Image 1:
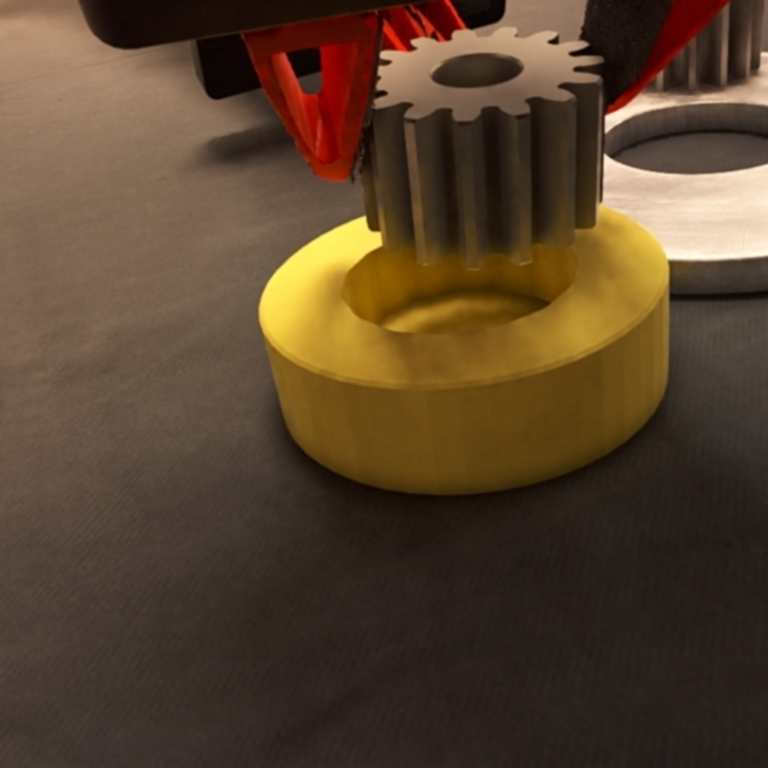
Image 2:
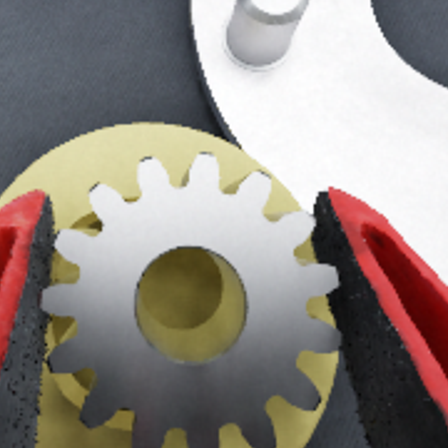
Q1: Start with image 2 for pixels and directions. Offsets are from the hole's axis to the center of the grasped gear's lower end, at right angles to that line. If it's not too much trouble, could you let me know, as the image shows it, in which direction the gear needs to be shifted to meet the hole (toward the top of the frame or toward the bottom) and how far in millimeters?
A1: Toward the bottom of the frame, 4.3 mm
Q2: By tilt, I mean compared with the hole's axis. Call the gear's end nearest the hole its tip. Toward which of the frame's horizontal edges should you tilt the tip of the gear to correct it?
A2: Toward the bottom edge
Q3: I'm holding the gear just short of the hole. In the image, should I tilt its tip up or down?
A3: Down
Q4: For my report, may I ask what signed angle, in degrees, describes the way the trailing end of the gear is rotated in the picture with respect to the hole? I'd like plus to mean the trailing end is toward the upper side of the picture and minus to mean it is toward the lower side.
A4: -4.8°
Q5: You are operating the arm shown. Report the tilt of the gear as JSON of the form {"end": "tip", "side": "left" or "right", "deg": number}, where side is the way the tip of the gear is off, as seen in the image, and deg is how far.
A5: {"end": "tip", "side": "left", "deg": 1.7}
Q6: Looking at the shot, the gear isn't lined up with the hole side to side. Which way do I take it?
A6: Left
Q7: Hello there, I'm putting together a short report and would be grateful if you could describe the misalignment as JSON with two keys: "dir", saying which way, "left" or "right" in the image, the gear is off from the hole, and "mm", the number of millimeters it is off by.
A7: {"dir": "right", "mm": 6.7}
